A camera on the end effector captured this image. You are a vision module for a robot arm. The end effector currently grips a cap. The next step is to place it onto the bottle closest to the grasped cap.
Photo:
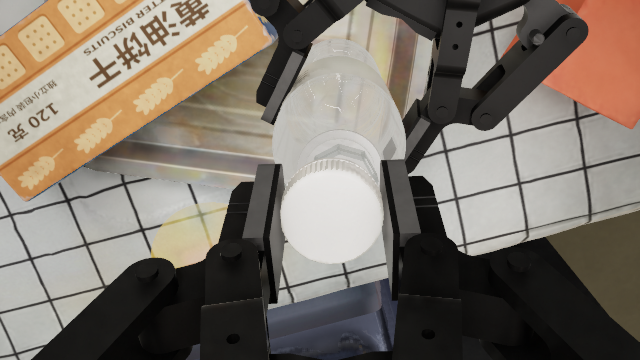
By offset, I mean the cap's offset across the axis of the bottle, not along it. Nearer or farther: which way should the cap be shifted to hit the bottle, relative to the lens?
Farther
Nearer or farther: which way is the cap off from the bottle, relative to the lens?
Nearer
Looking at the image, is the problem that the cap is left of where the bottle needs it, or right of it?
It's left of it.
